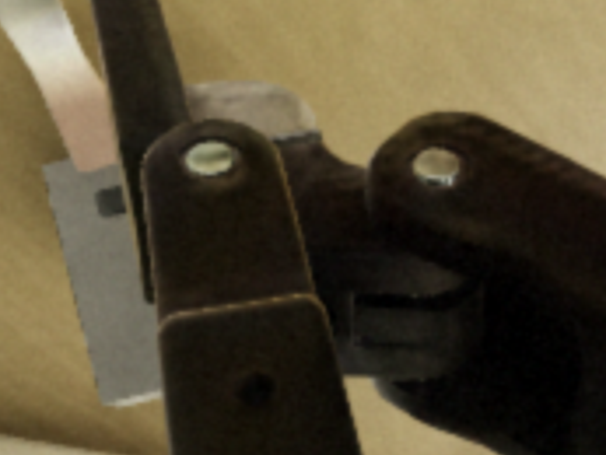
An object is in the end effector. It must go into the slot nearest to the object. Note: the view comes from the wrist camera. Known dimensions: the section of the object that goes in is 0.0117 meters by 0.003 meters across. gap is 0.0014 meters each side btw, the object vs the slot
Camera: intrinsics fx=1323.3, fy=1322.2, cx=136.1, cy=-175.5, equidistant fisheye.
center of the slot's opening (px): [132, 196]
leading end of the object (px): [109, 157]
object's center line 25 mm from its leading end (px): [90, 122]
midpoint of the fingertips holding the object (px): [24, 32]
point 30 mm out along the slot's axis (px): [113, 167]
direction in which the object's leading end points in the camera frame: [0.10, 0.45, 0.89]
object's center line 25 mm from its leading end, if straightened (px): [89, 126]
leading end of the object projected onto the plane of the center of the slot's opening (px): [128, 186]
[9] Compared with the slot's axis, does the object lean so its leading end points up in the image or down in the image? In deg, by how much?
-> 1 degree down
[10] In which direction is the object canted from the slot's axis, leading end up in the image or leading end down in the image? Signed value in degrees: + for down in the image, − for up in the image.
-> 1
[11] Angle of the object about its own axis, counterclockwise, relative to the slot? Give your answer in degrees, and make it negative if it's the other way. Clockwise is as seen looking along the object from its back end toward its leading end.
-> 4
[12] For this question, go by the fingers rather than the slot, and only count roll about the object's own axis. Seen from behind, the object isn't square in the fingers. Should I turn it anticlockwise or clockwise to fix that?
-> clockwise
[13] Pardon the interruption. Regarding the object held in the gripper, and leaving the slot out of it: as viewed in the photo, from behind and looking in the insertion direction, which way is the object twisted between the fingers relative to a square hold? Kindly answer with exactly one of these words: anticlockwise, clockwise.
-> anticlockwise
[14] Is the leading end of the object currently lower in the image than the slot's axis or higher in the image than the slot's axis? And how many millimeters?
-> 1.9 mm higher
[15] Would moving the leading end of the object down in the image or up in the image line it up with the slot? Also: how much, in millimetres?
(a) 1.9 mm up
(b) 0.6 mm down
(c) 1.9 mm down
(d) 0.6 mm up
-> c
